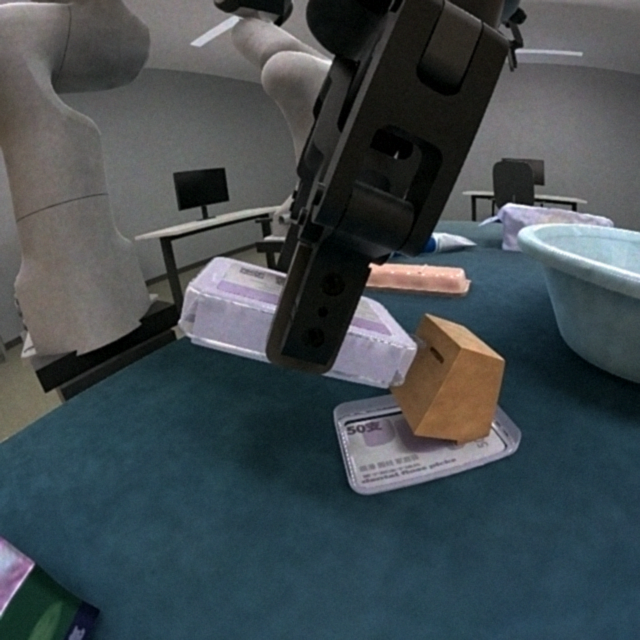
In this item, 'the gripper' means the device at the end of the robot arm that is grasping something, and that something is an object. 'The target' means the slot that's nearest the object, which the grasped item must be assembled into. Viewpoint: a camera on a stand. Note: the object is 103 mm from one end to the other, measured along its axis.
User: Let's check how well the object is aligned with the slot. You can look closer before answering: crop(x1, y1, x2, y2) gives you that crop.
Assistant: crop(340, 290, 460, 410)
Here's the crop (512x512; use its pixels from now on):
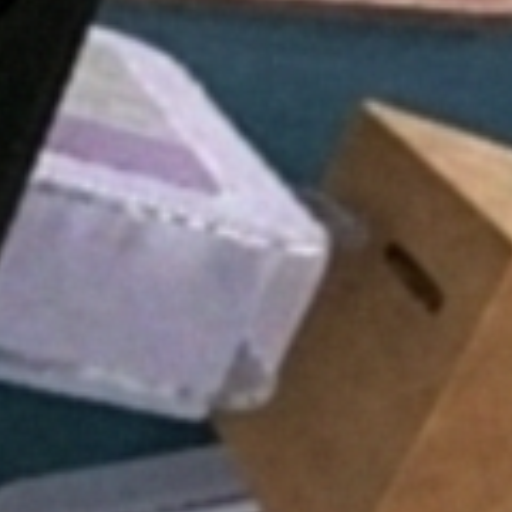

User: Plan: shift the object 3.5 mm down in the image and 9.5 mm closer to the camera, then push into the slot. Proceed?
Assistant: Yes. It's already straight, so go ahead.
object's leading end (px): [362, 226]
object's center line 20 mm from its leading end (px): [202, 183]
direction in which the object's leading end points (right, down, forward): [0.94, 0.25, 0.22]
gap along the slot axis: 1.8 mm
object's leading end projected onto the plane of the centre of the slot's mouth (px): [375, 230]
